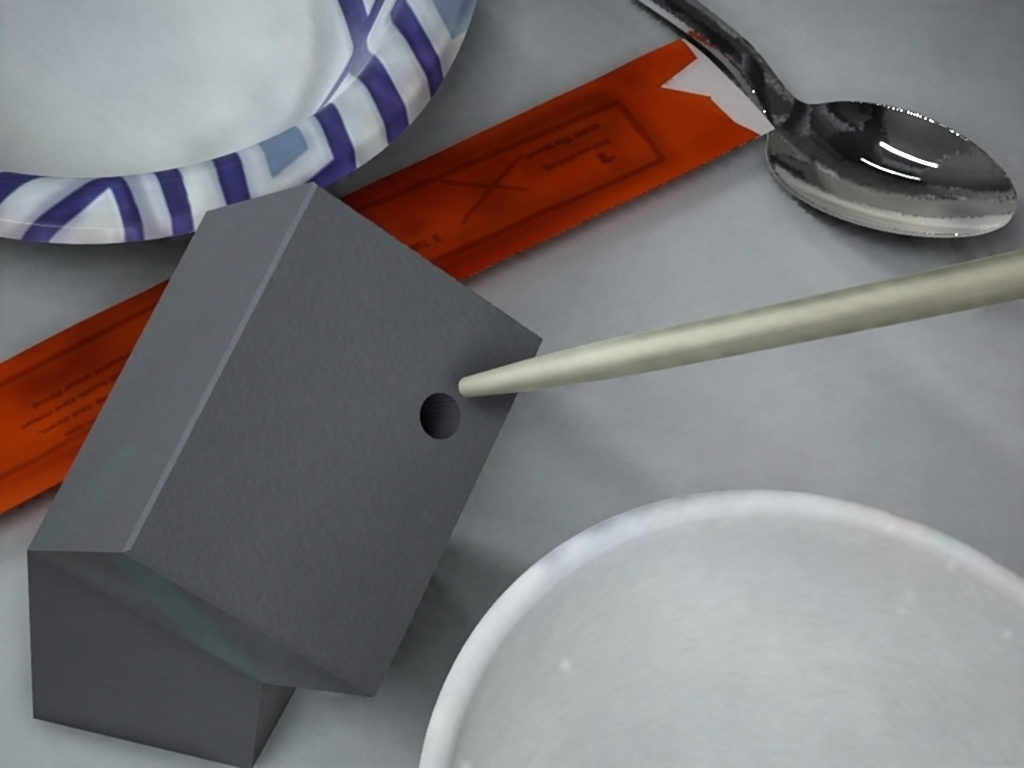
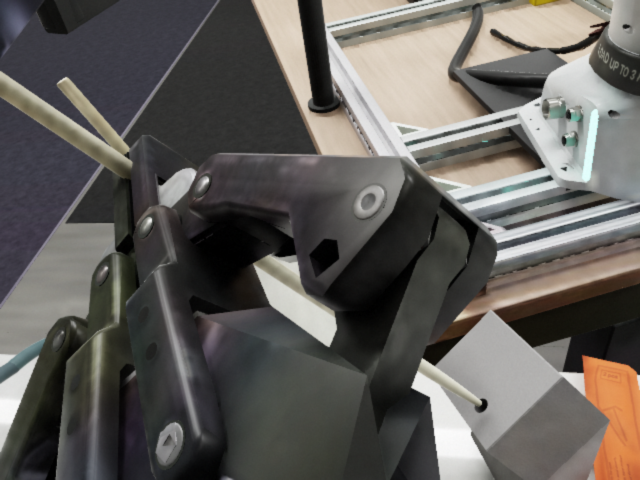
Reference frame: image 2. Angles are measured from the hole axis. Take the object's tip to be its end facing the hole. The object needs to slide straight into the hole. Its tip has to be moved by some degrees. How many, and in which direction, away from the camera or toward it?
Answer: 6 degrees, toward the camera.
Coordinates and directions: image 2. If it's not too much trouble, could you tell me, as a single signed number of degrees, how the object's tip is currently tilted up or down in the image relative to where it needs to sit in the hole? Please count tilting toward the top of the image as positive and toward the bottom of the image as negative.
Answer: +3°
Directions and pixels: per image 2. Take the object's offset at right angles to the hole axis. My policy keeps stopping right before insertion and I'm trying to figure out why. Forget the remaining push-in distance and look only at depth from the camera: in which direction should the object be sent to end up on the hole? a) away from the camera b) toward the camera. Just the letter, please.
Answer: a
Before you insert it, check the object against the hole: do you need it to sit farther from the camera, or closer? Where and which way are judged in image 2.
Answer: Farther
